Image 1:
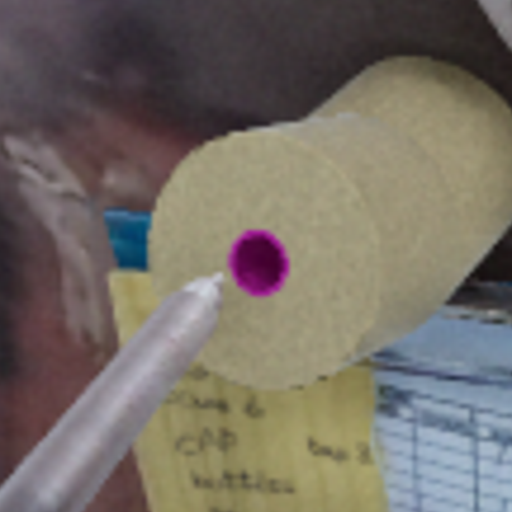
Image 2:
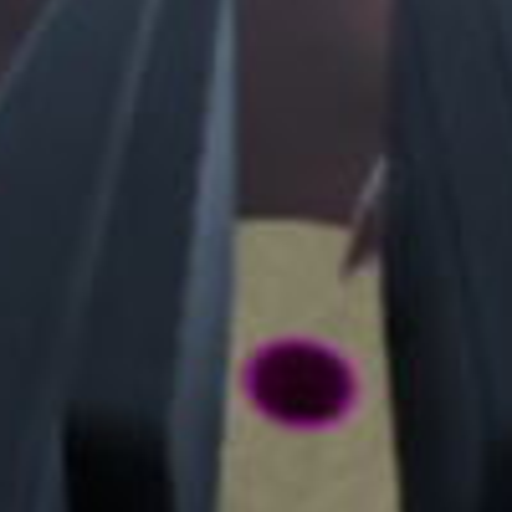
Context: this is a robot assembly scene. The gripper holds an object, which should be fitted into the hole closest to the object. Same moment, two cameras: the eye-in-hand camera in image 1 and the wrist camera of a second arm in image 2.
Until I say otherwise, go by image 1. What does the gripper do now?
Tilt the object's back end 13° toward the top of the picture and 11° further from the camera, pivoting on its leading end. Move the object 1.8 mm further from the camera. Then guide it straight in.
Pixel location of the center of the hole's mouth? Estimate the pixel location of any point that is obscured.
(258, 263)
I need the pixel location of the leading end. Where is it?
(221, 276)
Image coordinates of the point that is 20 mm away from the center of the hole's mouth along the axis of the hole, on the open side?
(203, 282)
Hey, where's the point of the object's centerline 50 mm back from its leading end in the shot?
(131, 388)
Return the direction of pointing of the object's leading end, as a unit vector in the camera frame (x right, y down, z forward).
[0.32, -0.30, 0.90]
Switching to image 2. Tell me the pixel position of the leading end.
(342, 277)
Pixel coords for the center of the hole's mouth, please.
(300, 382)
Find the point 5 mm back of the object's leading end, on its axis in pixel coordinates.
(363, 251)
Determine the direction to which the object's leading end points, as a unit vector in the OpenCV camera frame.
[-0.35, 0.66, 0.66]
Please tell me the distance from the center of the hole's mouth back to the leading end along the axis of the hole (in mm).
16.7 mm
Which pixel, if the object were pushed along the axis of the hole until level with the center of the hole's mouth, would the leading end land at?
(316, 380)
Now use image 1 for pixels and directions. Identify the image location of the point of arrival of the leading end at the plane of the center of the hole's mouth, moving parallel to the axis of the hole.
(266, 260)
